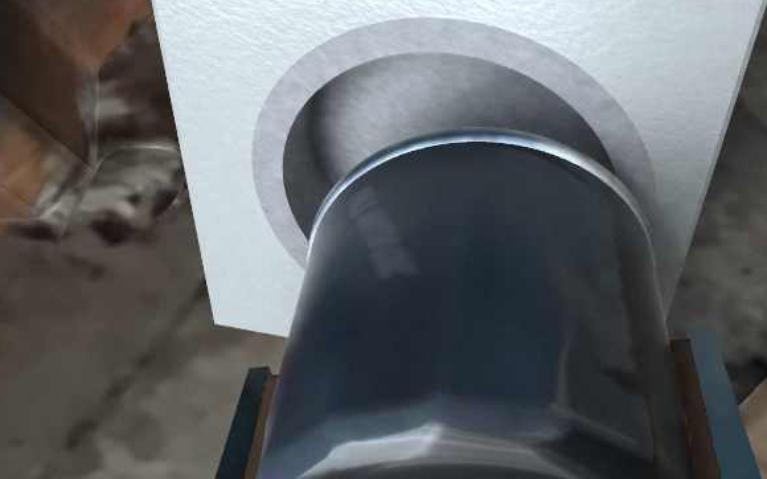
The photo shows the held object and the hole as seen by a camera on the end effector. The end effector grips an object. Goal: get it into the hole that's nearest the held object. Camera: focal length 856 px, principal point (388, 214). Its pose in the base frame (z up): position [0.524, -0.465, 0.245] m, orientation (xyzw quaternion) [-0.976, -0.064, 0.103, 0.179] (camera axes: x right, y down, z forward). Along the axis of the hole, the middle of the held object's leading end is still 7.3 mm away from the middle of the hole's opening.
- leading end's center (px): (478, 263)
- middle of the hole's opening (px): (444, 202)
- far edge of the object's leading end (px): (449, 370)
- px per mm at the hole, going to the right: 5.0
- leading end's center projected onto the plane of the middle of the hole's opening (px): (483, 239)

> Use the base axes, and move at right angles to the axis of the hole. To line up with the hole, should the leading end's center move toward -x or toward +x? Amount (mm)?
-x, 7.8 mm

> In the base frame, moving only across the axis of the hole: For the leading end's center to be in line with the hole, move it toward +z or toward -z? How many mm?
+z, 7.9 mm

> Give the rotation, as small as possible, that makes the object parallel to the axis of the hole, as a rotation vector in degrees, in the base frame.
[1, -4, -7]

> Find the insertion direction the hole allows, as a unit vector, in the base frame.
[0.00, 0.88, -0.48]

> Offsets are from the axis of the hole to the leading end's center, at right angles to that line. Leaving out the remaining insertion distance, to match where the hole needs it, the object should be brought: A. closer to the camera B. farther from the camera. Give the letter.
A

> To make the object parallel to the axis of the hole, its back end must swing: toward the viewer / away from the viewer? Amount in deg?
away, 3 deg

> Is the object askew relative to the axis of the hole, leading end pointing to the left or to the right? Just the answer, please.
left

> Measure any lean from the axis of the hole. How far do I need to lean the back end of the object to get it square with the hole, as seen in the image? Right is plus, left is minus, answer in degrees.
-7°

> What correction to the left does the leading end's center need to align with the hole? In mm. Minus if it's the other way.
9.5

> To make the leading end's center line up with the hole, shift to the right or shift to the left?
left
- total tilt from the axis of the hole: 8 deg
